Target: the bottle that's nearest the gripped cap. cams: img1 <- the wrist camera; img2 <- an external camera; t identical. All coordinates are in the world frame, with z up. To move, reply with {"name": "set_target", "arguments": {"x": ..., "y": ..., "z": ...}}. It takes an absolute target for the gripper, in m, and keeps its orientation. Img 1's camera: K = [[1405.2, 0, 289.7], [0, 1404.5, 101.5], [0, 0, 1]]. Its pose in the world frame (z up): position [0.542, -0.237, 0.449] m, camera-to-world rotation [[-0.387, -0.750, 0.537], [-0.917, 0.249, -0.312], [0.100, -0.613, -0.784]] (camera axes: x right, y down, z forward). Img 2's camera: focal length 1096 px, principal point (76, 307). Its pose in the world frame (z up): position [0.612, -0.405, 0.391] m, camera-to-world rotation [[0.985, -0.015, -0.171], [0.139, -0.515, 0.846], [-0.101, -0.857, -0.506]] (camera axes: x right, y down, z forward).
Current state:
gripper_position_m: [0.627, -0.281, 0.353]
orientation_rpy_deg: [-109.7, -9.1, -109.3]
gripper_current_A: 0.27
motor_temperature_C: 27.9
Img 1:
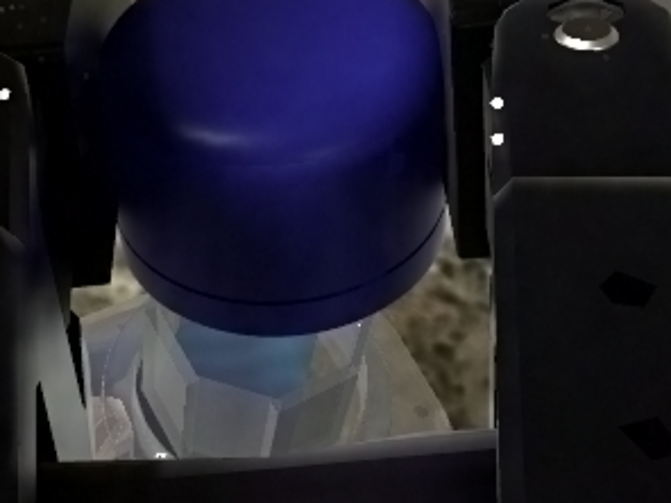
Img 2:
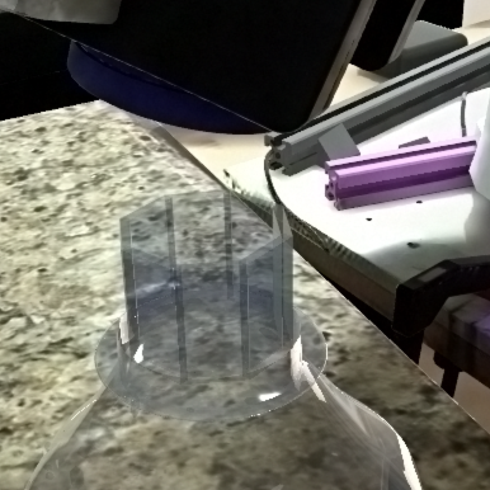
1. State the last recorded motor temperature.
27.9 C

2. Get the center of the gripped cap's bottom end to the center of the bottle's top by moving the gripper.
{"name": "set_target", "arguments": {"x": 0.629, "y": -0.282, "z": 0.334}}

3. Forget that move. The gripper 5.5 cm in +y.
{"name": "set_target", "arguments": {"x": 0.627, "y": -0.226, "z": 0.353}}
